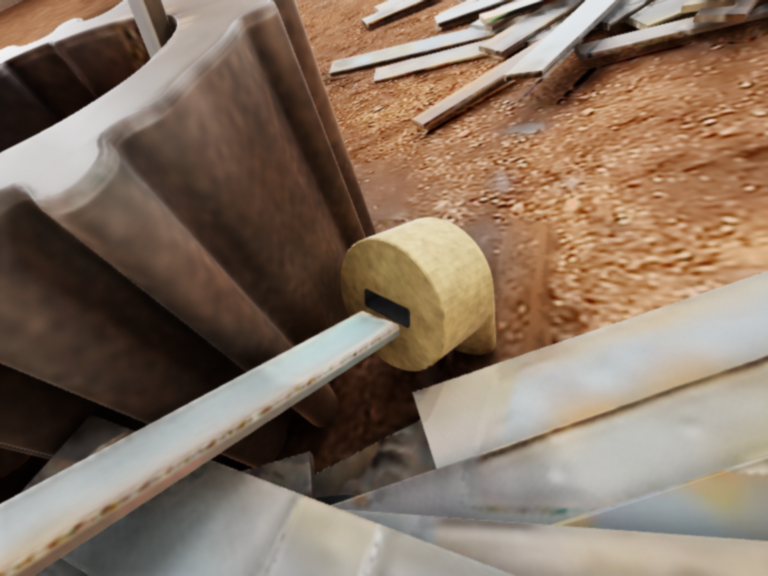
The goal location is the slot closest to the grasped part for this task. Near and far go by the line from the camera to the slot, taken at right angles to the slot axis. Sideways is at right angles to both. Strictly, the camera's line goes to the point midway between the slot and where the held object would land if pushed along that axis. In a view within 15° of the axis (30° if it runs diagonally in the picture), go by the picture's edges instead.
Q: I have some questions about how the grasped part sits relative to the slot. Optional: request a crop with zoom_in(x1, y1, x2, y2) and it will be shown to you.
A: zoom_in(210, 230, 450, 470)
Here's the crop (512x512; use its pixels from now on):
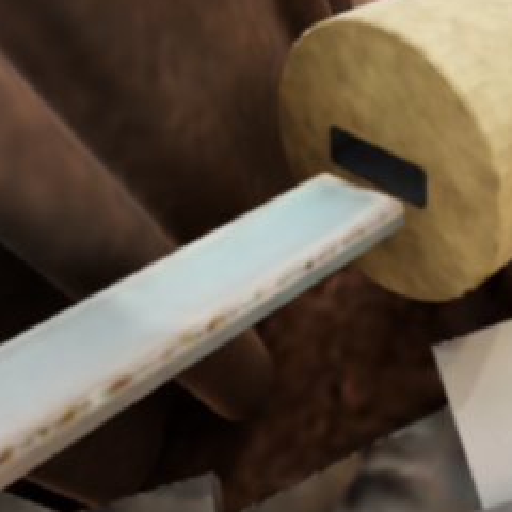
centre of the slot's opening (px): (375, 165)
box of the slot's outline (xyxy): [332, 126, 422, 207]
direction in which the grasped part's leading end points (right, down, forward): [0.68, -0.34, 0.65]
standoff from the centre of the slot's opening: 9 mm
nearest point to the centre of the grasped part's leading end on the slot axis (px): (340, 185)
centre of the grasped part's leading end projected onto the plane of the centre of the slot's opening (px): (396, 177)
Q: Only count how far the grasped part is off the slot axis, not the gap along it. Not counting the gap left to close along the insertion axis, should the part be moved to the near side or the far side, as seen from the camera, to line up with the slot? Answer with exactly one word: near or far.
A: far
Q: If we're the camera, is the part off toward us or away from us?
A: toward us
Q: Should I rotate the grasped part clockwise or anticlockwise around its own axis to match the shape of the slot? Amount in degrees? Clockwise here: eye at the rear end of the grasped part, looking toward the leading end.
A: 7 degrees clockwise
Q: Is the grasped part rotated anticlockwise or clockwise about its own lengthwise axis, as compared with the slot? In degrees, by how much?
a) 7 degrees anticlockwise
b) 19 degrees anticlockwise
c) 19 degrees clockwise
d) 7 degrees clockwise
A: a
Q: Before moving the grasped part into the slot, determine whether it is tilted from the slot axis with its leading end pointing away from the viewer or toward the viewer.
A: away
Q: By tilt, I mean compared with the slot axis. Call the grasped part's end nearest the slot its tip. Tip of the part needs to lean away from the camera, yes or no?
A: No
